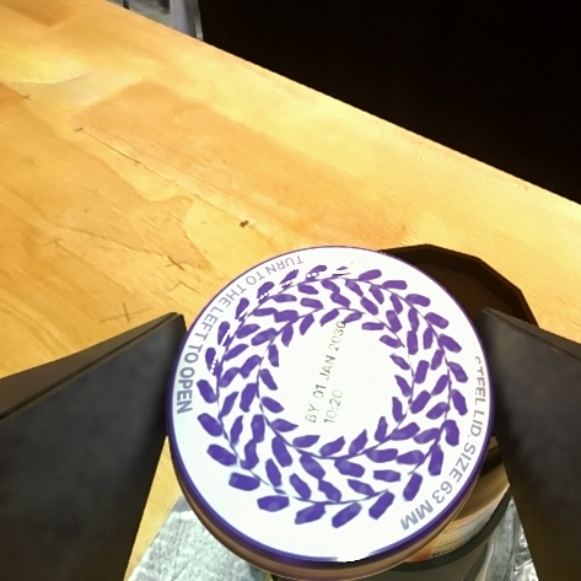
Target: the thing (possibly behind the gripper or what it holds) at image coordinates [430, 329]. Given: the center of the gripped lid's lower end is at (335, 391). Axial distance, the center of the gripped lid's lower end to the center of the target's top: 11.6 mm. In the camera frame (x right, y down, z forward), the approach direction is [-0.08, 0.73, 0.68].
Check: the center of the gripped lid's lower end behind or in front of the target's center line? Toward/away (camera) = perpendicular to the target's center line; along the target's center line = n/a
In front
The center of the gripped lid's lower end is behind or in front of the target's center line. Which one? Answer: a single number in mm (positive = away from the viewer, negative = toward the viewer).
-26.6
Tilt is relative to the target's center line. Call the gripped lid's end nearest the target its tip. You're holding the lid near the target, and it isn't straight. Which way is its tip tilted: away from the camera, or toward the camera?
away
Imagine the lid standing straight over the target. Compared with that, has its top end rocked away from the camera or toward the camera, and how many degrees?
Toward the camera, 3.5 degrees.
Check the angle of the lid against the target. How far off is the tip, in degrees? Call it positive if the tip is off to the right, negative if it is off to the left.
-2.4°
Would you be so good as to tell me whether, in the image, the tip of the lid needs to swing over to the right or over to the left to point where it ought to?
It needs to swing 2.4° over to the right.
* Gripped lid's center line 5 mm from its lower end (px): (336, 381)
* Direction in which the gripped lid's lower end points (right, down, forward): [-0.12, 0.68, 0.72]
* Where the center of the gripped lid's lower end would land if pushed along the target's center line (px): (334, 415)
